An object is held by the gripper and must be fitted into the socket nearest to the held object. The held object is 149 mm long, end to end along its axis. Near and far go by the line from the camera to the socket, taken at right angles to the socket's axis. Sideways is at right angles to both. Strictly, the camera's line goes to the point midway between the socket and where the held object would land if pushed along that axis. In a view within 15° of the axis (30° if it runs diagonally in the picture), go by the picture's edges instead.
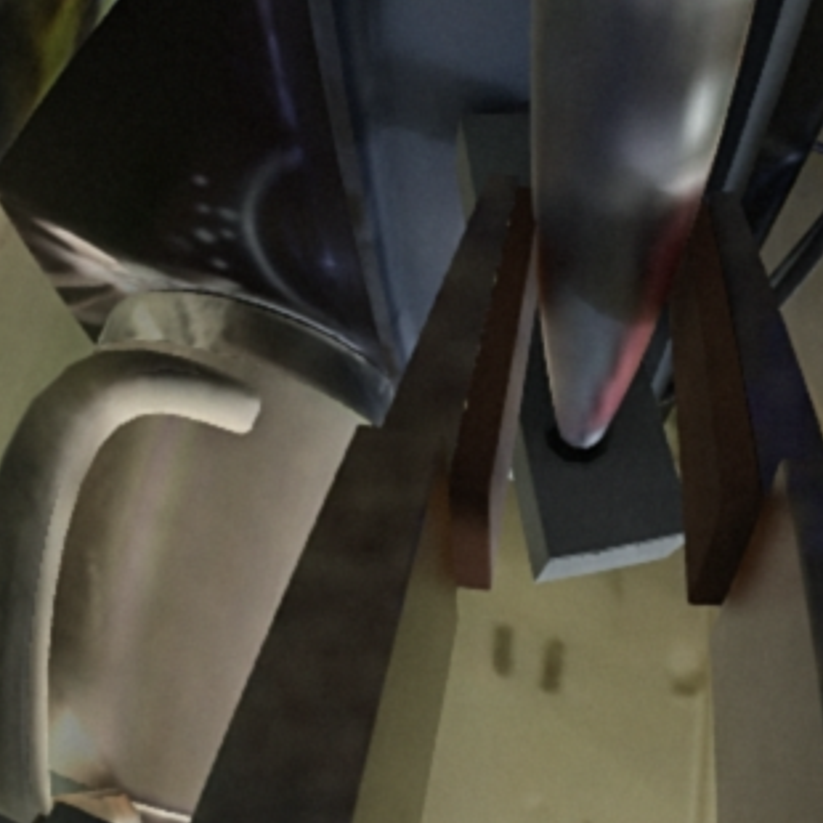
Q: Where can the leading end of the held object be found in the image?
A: [581, 425]
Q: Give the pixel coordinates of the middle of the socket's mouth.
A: [578, 429]
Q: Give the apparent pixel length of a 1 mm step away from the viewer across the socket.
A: 5.3
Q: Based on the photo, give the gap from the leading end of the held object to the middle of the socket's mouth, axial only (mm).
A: 3.0
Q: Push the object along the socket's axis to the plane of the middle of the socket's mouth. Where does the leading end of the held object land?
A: [577, 432]
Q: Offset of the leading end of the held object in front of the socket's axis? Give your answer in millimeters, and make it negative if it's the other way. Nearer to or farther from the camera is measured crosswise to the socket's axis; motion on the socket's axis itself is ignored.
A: 0.5
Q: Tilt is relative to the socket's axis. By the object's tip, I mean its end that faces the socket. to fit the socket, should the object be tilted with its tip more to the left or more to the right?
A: left
